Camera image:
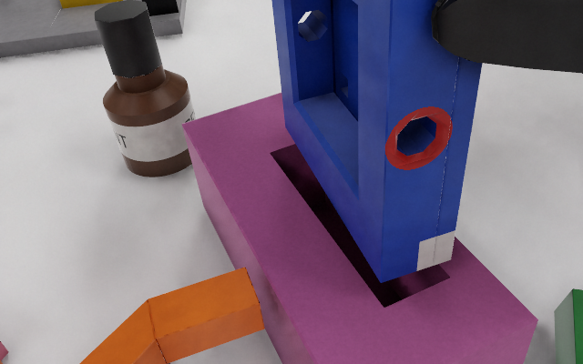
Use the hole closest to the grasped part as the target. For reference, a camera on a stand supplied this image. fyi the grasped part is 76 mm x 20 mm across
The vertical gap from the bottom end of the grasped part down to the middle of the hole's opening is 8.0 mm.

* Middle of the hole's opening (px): (346, 205)
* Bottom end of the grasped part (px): (355, 183)
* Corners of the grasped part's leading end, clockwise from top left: (285, 127), (337, 113), (451, 260), (380, 283)
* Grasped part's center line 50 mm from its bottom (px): (353, 28)
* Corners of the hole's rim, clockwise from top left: (269, 152), (320, 134), (450, 277), (384, 307)
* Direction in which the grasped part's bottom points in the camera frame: [0.08, 0.76, 0.64]
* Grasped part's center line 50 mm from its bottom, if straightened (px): (352, 29)
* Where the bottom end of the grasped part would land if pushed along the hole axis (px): (355, 202)

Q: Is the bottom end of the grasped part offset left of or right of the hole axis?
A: Right

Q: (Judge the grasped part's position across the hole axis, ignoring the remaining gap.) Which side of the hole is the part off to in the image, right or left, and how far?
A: Right, 2.8 mm

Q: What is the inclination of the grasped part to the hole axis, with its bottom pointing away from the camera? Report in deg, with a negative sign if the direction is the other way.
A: 0

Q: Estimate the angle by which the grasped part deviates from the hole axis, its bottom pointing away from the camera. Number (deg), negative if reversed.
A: 0

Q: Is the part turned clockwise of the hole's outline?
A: Yes.

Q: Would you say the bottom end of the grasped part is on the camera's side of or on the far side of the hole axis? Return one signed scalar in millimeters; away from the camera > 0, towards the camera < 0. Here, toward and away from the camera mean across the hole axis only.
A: 1.5
